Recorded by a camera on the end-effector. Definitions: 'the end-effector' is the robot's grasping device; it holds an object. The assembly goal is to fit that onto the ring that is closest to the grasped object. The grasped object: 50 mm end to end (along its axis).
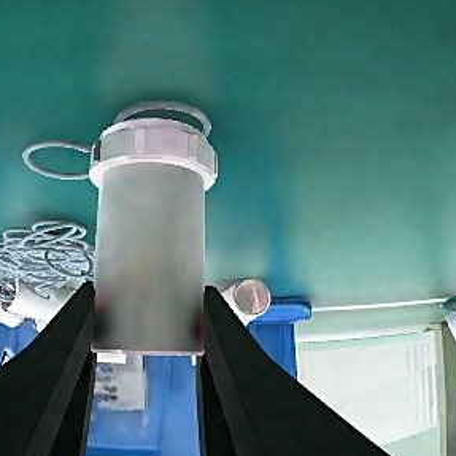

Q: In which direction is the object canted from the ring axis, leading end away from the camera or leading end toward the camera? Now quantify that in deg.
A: 2.4 degrees toward
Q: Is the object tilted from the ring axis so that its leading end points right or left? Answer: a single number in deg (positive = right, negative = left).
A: 0.2
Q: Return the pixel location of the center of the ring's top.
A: (161, 131)
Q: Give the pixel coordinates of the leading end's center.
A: (153, 142)
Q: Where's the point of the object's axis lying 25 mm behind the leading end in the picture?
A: (150, 242)
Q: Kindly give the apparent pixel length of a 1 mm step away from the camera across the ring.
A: 2.0
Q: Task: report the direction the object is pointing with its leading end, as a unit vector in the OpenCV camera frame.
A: [0.02, -0.91, 0.42]
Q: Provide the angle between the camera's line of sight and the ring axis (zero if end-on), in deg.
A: 61.0
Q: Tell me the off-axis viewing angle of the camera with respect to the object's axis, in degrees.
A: 64.8
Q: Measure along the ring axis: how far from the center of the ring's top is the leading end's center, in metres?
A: 0.003 m
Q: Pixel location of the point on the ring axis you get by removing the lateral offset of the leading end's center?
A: (161, 142)
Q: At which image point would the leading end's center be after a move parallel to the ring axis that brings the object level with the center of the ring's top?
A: (153, 130)
